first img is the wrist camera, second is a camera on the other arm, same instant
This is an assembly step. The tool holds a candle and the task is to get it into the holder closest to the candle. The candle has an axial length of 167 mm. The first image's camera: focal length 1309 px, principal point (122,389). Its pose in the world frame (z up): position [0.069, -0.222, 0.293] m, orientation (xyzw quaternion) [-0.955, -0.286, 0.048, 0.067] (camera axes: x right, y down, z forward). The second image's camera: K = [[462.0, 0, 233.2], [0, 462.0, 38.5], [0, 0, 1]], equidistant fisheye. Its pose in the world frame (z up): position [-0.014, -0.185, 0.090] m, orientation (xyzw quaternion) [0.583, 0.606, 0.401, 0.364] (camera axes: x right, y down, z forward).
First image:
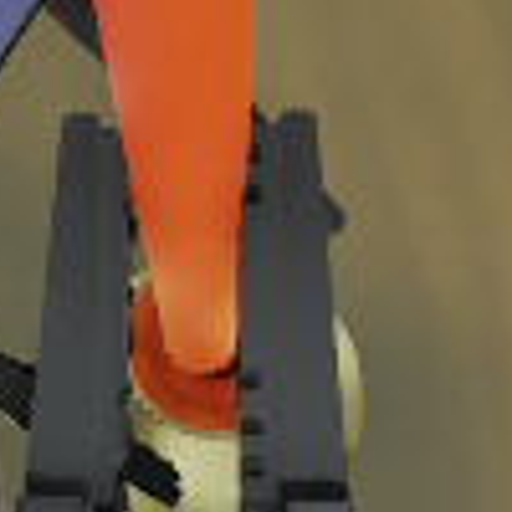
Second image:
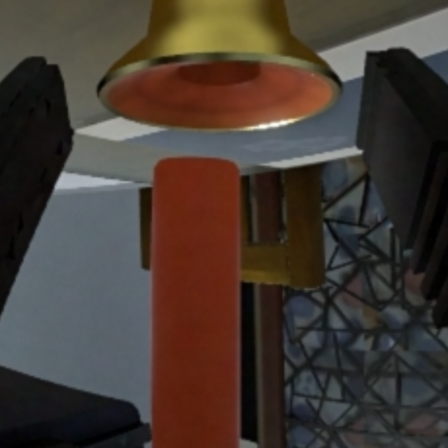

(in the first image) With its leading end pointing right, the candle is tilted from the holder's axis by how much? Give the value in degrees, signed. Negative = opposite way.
1

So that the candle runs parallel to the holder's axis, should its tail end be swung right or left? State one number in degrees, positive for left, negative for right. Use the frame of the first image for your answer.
-1

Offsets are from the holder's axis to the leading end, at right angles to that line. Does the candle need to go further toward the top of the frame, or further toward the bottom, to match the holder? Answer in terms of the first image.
Further toward the top

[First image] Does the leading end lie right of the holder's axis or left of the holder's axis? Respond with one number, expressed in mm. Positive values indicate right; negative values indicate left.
-3

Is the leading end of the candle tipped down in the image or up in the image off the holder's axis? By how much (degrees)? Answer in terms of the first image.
1 degree up

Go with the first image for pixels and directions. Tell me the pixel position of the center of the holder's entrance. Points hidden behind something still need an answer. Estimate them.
(218,338)

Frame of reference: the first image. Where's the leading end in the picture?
(200,339)

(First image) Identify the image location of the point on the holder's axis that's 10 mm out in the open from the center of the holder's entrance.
(219,326)

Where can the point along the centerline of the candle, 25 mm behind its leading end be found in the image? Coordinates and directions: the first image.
(198,310)

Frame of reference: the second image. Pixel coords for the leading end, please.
(196,163)

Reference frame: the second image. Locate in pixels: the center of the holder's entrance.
(220,104)

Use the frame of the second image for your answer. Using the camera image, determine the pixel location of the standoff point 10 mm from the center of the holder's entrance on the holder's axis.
(221,174)

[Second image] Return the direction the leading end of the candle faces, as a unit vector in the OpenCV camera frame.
[0.00, -0.91, 0.42]

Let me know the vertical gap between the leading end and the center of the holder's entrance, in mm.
9

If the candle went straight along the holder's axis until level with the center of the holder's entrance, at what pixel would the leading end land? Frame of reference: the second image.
(196,101)

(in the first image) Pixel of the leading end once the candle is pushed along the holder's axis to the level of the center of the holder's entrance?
(200,349)

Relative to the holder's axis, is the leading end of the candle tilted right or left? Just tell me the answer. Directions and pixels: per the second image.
Right

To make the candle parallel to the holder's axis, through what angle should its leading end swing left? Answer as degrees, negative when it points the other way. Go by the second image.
2
